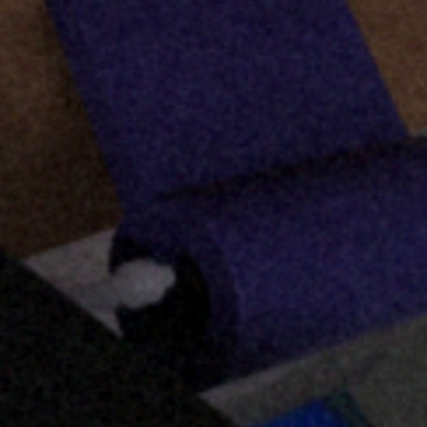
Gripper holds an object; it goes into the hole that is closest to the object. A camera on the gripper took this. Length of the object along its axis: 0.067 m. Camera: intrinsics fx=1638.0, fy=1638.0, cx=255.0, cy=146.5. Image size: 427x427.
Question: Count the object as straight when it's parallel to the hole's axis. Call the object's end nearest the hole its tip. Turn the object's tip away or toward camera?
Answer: toward
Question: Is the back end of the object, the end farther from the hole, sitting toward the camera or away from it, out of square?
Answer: Toward the camera
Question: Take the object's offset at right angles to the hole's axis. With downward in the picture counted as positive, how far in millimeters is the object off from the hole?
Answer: -2 mm
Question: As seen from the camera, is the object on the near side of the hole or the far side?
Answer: near
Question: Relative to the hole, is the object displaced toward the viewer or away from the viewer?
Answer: Toward the viewer
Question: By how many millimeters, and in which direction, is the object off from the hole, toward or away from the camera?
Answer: 3 mm toward the camera
